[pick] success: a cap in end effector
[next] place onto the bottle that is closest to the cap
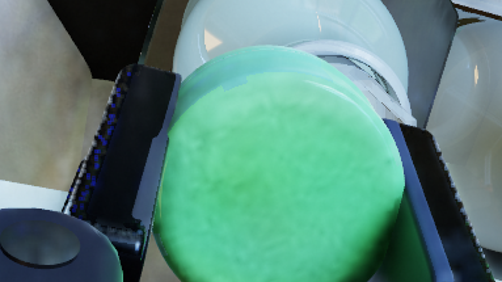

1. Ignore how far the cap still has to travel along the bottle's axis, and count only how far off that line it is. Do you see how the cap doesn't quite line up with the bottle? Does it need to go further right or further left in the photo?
It needs to go further right.
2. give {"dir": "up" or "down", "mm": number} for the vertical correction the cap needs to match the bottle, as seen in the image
{"dir": "down", "mm": 3}
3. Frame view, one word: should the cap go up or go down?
down
